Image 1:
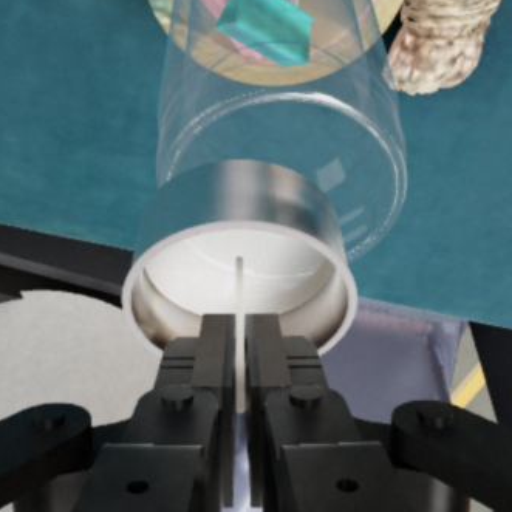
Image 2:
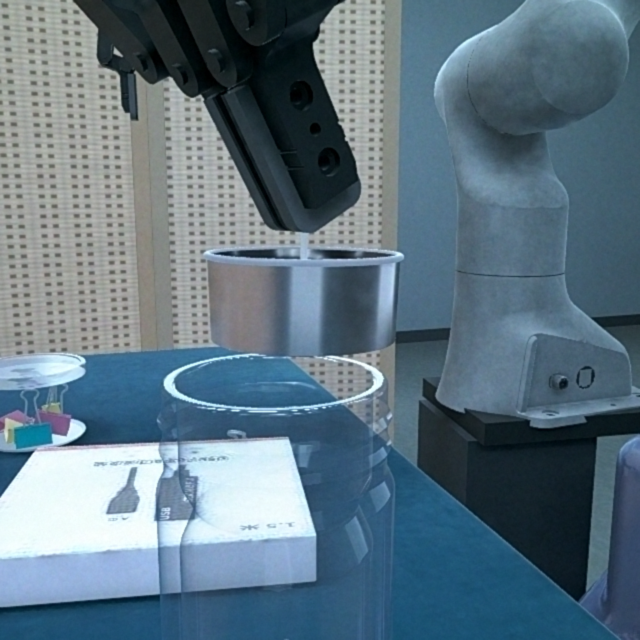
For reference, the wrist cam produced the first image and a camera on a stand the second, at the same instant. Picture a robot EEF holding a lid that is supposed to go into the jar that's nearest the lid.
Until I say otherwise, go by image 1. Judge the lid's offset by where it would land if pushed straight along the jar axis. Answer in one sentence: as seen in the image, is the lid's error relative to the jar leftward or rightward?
Its error is leftward.
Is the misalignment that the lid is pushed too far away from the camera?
Yes
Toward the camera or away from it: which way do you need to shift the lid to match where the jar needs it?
Toward
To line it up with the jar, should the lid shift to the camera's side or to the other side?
the camera's side
